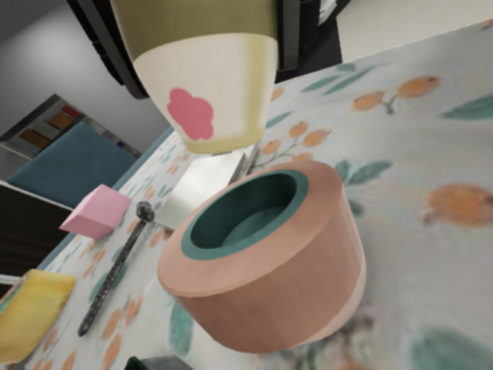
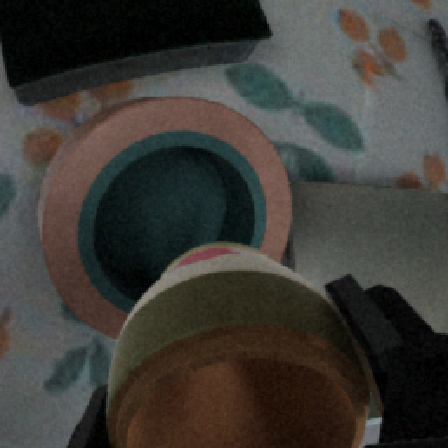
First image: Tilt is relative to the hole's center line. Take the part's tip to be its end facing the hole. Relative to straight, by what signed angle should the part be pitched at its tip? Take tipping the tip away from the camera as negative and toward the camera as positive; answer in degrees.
+12°
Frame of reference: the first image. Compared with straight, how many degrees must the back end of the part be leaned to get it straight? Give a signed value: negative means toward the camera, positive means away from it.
+12°
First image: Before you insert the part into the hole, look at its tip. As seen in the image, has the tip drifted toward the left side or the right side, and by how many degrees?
The left side, 16 degrees
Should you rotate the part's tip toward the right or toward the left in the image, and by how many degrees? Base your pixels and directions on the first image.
Toward the right, 16°
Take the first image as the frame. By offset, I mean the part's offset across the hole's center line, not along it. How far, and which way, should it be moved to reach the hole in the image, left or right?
8.8 mm left
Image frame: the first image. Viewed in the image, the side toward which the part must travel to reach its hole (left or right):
Left
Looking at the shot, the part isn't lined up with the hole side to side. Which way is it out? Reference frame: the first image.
Right
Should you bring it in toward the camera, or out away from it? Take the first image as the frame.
In toward the camera
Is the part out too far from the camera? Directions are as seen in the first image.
Yes
